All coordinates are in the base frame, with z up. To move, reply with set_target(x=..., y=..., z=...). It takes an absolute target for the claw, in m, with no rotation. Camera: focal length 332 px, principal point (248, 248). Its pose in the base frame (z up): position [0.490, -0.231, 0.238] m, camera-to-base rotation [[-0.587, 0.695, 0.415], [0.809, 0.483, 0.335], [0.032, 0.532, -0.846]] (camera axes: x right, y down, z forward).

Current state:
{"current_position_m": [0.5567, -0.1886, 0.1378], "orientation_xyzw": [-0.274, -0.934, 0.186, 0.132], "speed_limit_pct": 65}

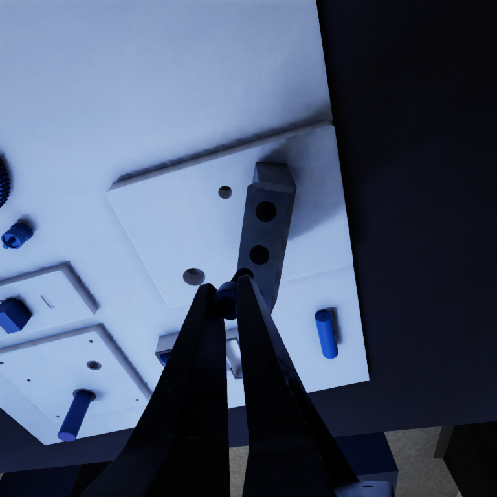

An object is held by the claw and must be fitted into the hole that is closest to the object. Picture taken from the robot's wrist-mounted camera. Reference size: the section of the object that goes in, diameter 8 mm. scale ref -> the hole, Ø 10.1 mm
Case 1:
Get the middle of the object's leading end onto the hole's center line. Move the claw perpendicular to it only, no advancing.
set_target(x=0.5525, y=-0.1890, z=0.1375)

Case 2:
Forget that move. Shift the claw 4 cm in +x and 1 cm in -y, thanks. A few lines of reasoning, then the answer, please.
Now at [0.5567, -0.1886, 0.1378]
Move by [0.0400, -0.0100, 0.0000]
x: 0.5567 + 0.0400 = 0.5967
y: -0.1886 - 0.0100 = -0.1986
z: 0.1378 + 0.0000 = 0.1378
Answer: set_target(x=0.5967, y=-0.1986, z=0.1378)
